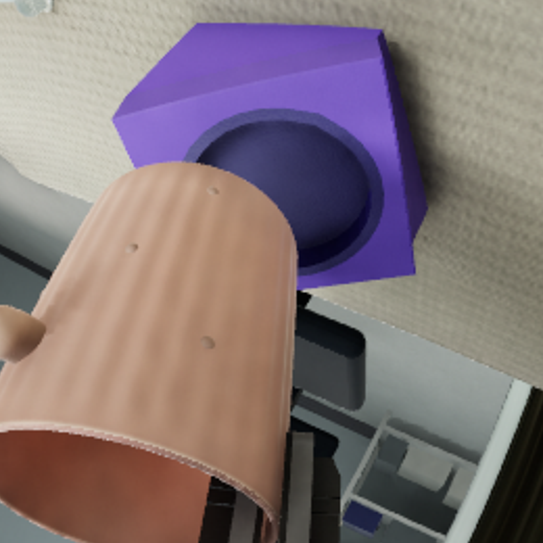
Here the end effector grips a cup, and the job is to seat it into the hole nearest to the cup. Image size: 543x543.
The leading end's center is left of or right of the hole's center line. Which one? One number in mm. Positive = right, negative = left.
-30

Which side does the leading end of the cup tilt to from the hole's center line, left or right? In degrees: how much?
right, 1 degree

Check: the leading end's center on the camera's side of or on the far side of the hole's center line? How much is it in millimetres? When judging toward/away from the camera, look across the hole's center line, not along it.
camera's side, 10 mm

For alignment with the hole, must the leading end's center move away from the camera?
yes
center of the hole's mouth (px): (278, 201)
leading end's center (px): (190, 250)
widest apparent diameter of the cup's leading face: 210 px
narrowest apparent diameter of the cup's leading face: 157 px
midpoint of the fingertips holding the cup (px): (277, 471)
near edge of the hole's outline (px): (297, 120)
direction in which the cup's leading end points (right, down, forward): [0.13, -0.69, 0.71]
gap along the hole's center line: 52 mm
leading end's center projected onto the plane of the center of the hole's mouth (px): (213, 168)
